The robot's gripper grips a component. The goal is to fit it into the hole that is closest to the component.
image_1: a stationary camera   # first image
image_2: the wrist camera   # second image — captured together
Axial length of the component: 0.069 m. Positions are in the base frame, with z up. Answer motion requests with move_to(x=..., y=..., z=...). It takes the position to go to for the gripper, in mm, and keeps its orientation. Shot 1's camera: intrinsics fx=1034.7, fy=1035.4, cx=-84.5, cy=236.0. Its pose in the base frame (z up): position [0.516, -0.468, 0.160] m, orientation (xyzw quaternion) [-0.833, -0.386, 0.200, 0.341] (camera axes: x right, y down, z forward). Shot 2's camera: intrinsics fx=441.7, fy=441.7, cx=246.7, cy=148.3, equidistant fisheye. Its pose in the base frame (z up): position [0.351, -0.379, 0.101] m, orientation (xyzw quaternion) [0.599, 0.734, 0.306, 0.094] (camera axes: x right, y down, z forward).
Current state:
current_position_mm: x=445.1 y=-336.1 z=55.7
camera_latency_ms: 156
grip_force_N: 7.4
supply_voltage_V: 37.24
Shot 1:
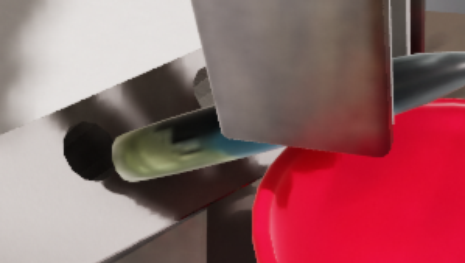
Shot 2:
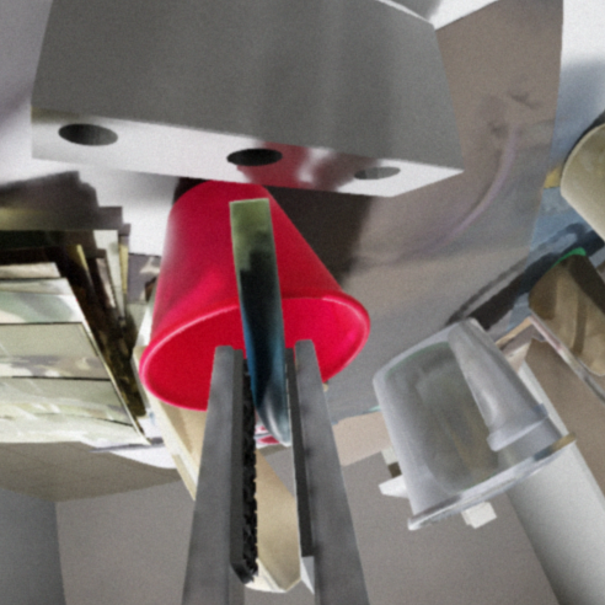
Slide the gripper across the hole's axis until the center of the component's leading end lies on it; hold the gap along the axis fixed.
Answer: move_to(x=440.8, y=-336.6, z=59.0)
